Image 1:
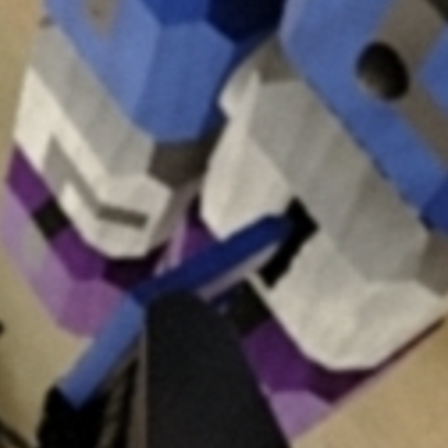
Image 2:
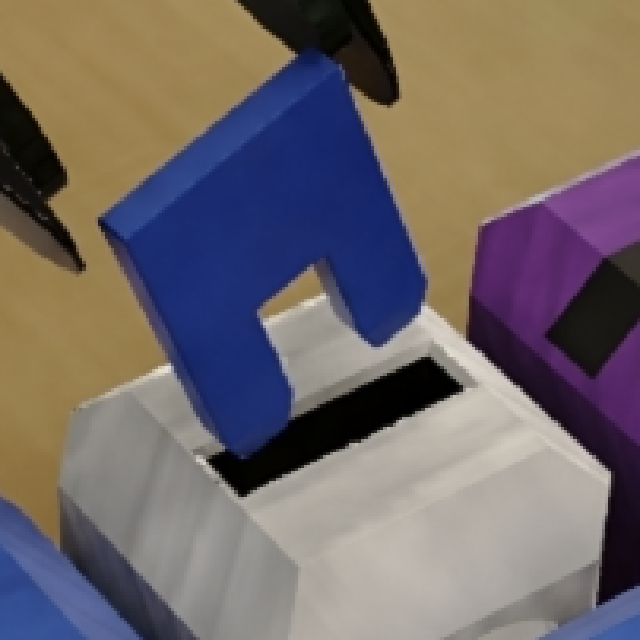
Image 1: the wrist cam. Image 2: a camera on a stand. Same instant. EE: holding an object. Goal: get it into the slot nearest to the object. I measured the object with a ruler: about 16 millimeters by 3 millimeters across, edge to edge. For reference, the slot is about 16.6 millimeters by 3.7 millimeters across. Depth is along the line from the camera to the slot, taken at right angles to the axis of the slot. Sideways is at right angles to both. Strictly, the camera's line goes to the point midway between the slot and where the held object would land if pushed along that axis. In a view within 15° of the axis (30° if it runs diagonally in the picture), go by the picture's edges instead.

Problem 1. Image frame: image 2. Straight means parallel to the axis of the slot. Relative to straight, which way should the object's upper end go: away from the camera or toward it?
Its upper end should go away from the camera.
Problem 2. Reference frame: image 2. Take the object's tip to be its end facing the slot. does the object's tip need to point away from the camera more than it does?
no
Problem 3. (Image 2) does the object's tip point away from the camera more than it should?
yes
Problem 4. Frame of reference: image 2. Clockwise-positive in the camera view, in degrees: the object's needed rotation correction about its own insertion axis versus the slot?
2°
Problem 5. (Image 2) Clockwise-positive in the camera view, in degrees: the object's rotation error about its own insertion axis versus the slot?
-2°
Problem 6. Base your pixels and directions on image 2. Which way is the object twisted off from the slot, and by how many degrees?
Counterclockwise, 2°
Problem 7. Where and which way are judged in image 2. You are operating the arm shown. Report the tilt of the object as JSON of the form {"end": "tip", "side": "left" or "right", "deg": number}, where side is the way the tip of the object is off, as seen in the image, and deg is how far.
{"end": "tip", "side": "right", "deg": 18}
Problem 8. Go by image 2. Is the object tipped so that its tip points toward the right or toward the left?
Its tip points toward the right.
